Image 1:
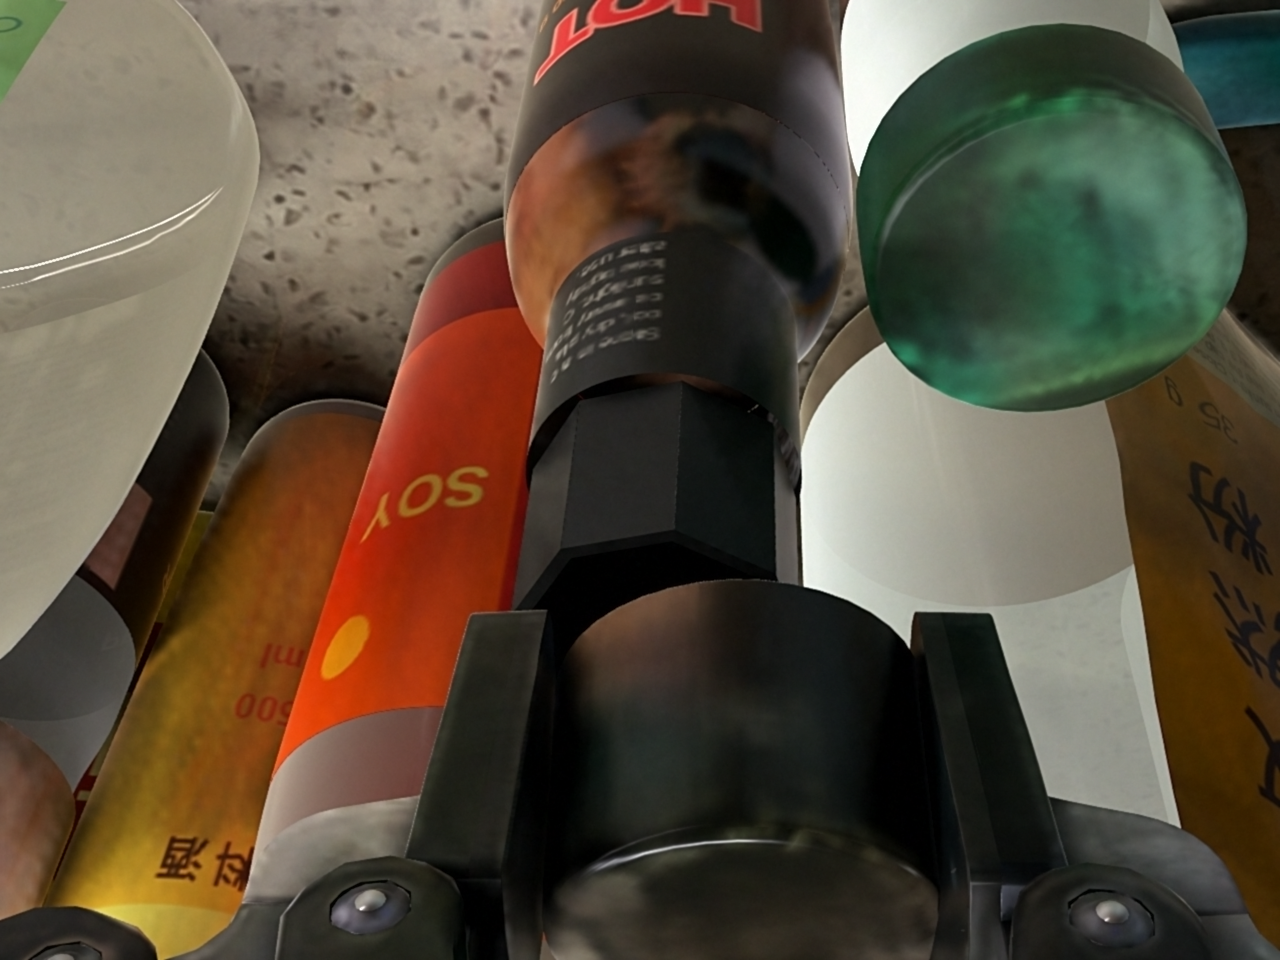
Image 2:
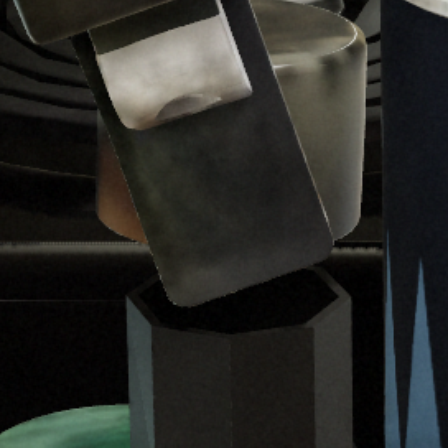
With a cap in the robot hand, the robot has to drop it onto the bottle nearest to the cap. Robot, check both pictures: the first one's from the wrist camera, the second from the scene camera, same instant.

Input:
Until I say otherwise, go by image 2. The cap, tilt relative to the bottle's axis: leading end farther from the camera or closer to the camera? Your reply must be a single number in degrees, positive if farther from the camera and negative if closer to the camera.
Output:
-1
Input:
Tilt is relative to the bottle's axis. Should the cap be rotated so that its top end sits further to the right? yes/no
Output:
no
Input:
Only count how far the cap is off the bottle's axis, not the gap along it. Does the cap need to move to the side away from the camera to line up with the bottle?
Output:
No
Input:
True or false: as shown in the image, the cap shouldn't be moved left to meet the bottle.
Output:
True
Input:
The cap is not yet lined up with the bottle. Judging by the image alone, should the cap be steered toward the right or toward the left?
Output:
Toward the right
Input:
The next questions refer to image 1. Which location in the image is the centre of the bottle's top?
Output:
(655, 632)
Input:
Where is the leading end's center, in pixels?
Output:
(737, 694)
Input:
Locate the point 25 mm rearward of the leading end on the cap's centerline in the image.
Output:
(742, 946)
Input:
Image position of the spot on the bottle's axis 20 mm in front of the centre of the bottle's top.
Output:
(644, 803)
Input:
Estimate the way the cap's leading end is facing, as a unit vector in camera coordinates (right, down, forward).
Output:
[0.03, -0.72, 0.69]
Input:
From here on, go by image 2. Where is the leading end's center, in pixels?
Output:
(227, 215)
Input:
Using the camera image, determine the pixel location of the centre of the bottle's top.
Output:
(236, 296)
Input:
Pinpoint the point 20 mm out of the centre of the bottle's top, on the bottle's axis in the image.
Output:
(233, 147)
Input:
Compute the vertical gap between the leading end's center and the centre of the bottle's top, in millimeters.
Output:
8 mm
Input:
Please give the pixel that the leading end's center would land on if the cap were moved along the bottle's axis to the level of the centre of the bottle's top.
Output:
(228, 273)
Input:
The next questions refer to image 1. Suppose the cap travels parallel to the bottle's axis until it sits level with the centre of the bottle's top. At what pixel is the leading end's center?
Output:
(738, 630)
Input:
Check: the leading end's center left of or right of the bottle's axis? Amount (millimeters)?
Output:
right, 8 mm
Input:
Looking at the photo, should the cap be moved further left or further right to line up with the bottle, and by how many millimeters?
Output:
Further left, 8 mm
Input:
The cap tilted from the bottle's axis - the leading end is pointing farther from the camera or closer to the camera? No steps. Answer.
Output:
closer
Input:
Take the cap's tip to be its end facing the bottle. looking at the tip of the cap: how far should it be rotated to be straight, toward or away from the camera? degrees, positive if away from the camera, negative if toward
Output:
+4°
